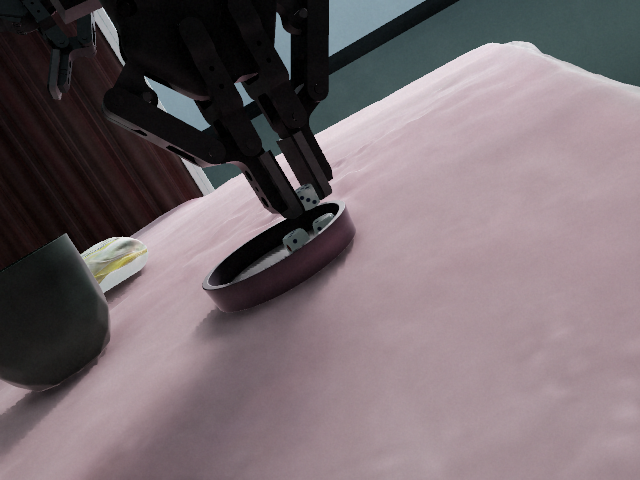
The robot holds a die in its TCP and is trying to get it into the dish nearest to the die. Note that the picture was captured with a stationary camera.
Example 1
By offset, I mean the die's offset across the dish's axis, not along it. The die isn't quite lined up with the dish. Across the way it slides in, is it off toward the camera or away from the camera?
away

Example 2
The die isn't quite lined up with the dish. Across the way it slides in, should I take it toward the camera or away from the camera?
toward

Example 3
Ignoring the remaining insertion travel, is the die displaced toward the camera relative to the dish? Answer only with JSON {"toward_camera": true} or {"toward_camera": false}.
{"toward_camera": false}

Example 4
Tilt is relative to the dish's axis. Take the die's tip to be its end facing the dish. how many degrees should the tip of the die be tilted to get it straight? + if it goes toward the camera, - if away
+8°

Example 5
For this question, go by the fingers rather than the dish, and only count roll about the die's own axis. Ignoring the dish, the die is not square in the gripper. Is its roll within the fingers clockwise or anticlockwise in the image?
Clockwise

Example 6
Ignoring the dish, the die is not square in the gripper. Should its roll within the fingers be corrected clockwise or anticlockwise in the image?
Anticlockwise

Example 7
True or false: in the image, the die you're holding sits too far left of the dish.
False

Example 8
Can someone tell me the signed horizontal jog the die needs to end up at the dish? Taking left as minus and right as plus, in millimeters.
-27 mm

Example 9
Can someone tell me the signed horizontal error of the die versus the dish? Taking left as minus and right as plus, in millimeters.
+27 mm
